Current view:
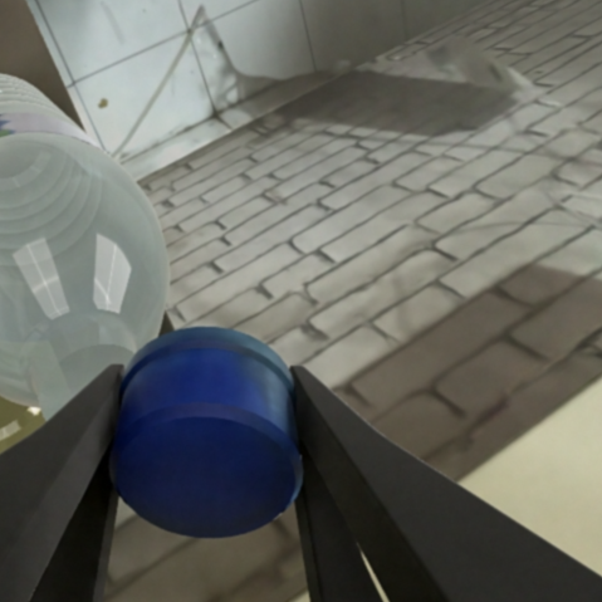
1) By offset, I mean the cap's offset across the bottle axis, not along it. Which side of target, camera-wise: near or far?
Near.

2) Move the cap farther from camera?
Yes

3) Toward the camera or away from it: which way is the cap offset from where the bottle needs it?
Toward

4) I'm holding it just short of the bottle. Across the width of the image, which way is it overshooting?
To the right.

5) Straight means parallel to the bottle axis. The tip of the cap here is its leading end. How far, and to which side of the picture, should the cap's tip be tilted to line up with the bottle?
25° to the left

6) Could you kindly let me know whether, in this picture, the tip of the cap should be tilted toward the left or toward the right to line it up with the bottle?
The tip should be tilted toward the left.

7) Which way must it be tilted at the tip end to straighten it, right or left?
left
